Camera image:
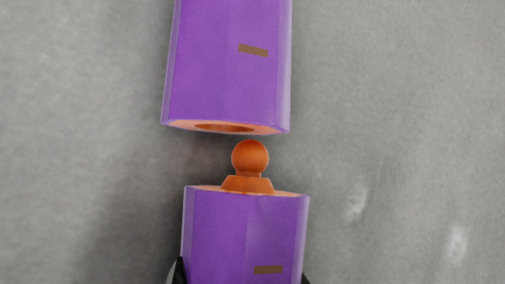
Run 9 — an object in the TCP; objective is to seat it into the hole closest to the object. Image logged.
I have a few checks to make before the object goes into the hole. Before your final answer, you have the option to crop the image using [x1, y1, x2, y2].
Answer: [170, 90, 360, 280]
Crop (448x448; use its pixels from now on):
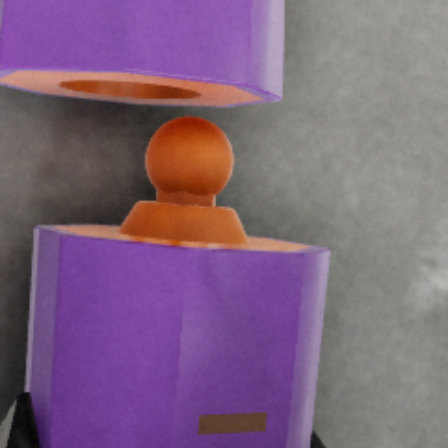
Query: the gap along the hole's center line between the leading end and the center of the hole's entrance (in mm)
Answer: 2 mm
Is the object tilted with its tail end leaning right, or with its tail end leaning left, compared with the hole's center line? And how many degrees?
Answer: Left, 1°
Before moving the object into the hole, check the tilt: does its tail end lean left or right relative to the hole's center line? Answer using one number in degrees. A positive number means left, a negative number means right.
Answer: 1
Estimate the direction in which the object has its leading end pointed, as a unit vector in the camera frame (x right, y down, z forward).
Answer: [0.08, -0.99, 0.08]
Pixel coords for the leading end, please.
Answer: (193, 116)
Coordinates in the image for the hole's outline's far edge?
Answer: (132, 95)
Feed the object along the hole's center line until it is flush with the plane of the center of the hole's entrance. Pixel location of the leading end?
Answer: (194, 97)
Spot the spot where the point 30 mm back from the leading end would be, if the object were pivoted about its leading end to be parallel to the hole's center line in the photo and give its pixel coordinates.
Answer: (175, 359)
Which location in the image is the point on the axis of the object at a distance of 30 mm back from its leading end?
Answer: (173, 360)
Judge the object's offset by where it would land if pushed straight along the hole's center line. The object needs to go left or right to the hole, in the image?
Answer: Left
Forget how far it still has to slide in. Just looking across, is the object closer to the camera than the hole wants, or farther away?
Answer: farther away
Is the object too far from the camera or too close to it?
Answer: Too far from the camera, by 4 mm.
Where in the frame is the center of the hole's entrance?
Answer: (130, 89)
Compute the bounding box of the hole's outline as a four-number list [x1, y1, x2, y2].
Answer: [61, 80, 198, 97]
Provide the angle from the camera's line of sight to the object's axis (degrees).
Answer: 85°
